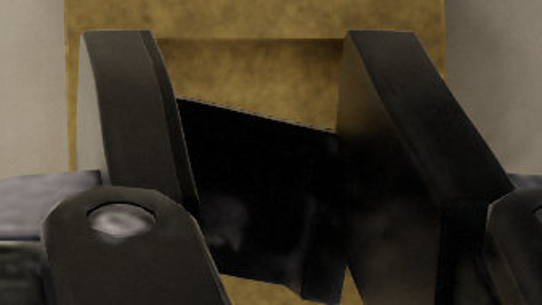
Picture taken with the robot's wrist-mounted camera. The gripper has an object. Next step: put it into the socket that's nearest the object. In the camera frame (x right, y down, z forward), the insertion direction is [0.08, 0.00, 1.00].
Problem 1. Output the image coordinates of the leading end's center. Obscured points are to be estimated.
[223, 187]
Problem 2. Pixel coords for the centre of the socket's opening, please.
[240, 126]
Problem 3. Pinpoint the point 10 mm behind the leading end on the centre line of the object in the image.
[241, 207]
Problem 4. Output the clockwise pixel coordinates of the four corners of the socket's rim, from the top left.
[123, 39], [354, 35], [359, 214], [128, 217]
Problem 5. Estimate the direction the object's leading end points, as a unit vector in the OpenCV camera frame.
[-0.04, 0.02, 1.00]
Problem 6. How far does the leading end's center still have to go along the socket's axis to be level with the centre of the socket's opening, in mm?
Unclear when looking along the axis: probably 4 to 25 mm. A look from the side would help.
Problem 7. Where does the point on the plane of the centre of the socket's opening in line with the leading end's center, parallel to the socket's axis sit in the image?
[215, 151]
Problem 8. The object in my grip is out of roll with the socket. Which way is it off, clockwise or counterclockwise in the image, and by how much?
Clockwise, by 13.4°.
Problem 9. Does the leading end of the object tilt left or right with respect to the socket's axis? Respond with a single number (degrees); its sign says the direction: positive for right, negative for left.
-7.3
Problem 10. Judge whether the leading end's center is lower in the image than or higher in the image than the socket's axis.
Lower
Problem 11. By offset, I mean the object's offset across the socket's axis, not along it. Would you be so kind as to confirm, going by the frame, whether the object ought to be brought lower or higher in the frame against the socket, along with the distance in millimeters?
Higher, 2.9 mm
